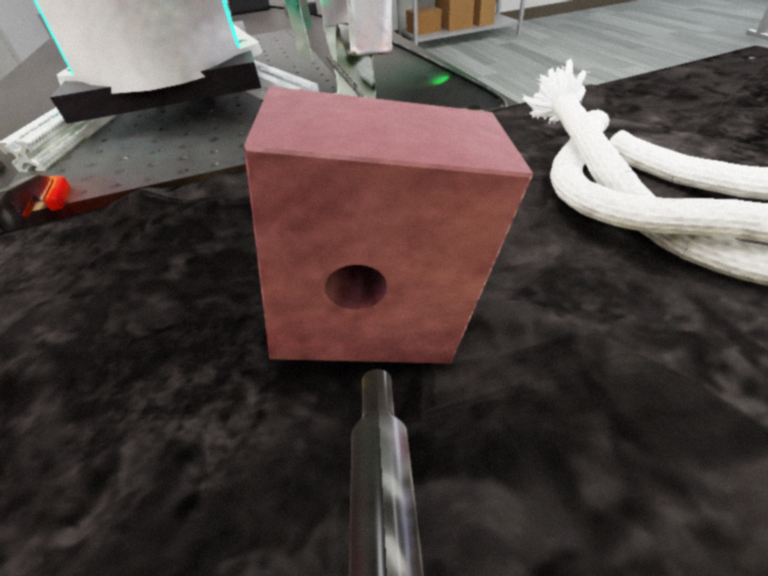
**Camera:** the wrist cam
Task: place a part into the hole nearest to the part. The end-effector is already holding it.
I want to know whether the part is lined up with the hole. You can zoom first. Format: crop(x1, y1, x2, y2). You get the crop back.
crop(190, 150, 600, 560)
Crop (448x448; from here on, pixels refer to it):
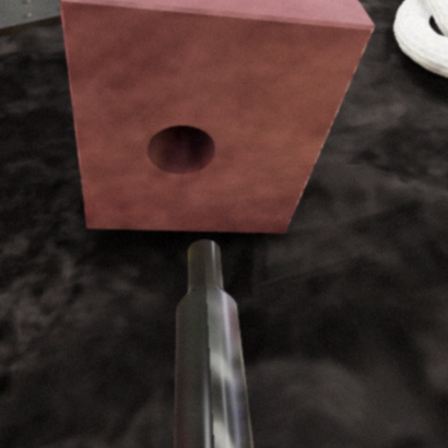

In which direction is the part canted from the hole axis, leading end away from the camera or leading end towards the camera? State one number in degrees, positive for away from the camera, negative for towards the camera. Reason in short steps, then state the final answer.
If it were straight, the part would be seen about 58° from end-on
It's seen about 47° from end-on
Its tail end leans 58 - 47 = 11° towards the camera, so its leading end points away from the camera
=> 11

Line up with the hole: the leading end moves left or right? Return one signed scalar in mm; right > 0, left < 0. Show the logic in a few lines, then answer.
Leading end at (204, 250), hole at (181, 151)
Gap along the axis ≈ 25.5 mm
Pushed straight in, it lands at (198, 155)
Its miss has a component of 16.7 px right
Scale that way ≈ 4.34 px/mm
Offset = 16.7 / 4.34 = 3.8 mm
=> -3.8
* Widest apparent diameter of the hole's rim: 69 px
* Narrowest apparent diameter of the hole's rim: 49 px
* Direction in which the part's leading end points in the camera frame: [-0.05, -0.56, 0.83]
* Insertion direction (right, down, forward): [-0.06, -0.70, 0.71]
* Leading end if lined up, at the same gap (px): (183, 246)
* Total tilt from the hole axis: 11 degrees
